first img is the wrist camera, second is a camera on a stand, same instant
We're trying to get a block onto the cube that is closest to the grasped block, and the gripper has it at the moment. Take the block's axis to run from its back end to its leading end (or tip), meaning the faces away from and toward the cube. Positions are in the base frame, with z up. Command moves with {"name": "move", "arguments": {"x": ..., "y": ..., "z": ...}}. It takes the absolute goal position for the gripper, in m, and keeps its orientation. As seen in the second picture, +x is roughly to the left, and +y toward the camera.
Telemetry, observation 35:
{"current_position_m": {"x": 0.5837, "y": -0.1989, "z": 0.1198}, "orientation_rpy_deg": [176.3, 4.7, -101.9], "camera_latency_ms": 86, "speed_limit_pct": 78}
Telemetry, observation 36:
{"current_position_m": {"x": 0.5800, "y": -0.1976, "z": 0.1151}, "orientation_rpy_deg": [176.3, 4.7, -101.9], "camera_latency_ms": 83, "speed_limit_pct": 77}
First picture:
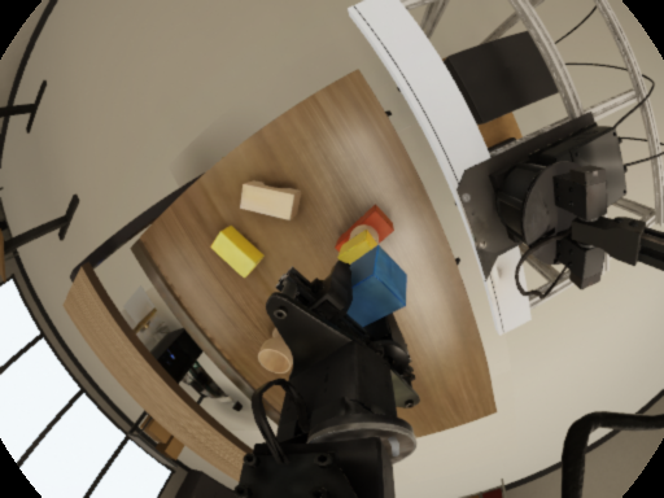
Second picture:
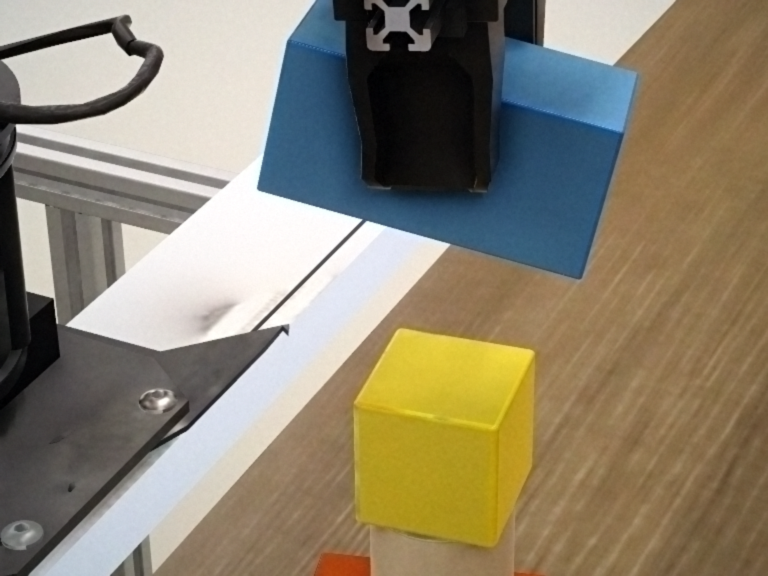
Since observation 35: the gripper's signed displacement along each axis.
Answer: {"x": -0.0037, "y": 0.0013, "z": -0.0047}

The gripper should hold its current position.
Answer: {"name": "move", "arguments": {"x": 0.5800, "y": -0.1976, "z": 0.1151}}

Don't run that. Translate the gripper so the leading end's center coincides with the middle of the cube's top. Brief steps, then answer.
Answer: Now at {"x": 0.5800, "y": -0.1976, "z": 0.1151}
Move by {"x": -0.0028, "y": -0.0004, "z": -0.0392}
x: 0.5800 - 0.0028 = 0.5772
y: -0.1976 - 0.0004 = -0.1980
z: 0.1151 - 0.0392 = 0.0759
Final answer: {"name": "move", "arguments": {"x": 0.5772, "y": -0.1980, "z": 0.0759}}

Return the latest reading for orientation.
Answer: [176.3, 4.7, -101.9]
